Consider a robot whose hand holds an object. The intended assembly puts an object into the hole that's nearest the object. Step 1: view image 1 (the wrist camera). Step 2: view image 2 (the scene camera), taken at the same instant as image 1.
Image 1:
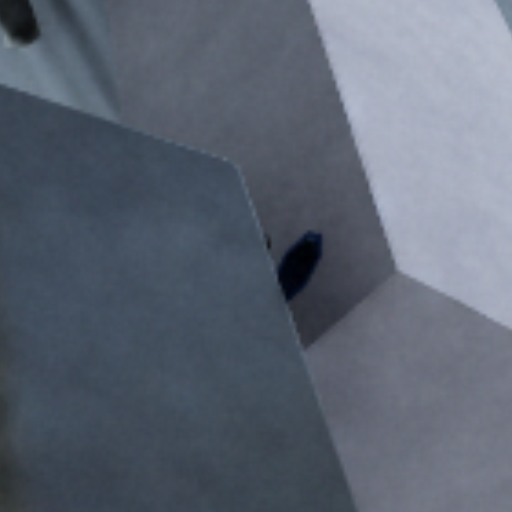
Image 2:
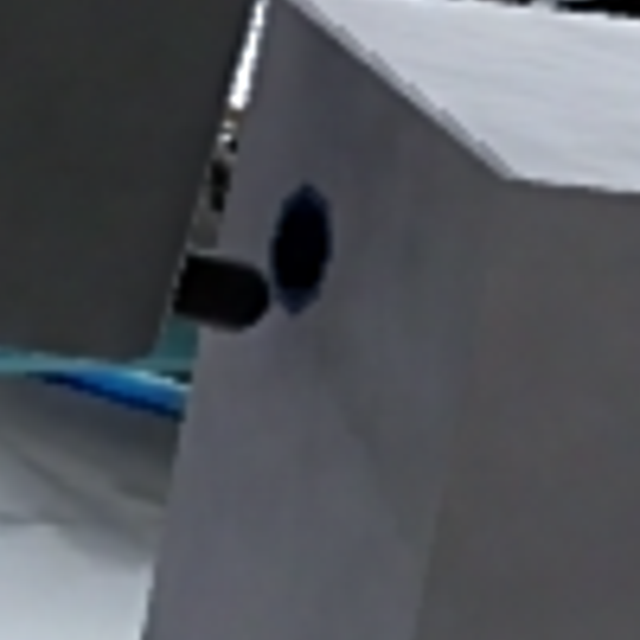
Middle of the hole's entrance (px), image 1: (297, 267)
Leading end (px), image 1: (270, 257)
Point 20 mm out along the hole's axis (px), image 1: (117, 178)
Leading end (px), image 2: (272, 306)
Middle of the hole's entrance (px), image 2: (300, 249)
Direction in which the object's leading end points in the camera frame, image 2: [0.88, 0.23, 0.42]
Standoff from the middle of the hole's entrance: 1 mm
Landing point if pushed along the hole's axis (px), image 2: (302, 309)
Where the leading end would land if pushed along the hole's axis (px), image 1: (281, 262)
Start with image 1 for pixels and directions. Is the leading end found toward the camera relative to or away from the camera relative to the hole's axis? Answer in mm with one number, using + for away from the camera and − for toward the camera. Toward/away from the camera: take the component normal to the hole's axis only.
3
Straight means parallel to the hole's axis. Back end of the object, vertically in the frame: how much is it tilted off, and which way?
11.6°, down
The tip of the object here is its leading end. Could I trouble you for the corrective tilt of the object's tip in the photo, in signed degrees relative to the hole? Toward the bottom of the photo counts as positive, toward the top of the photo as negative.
+11.6°
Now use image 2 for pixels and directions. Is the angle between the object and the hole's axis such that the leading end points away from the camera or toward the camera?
Away
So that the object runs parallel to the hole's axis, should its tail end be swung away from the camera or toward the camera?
Away
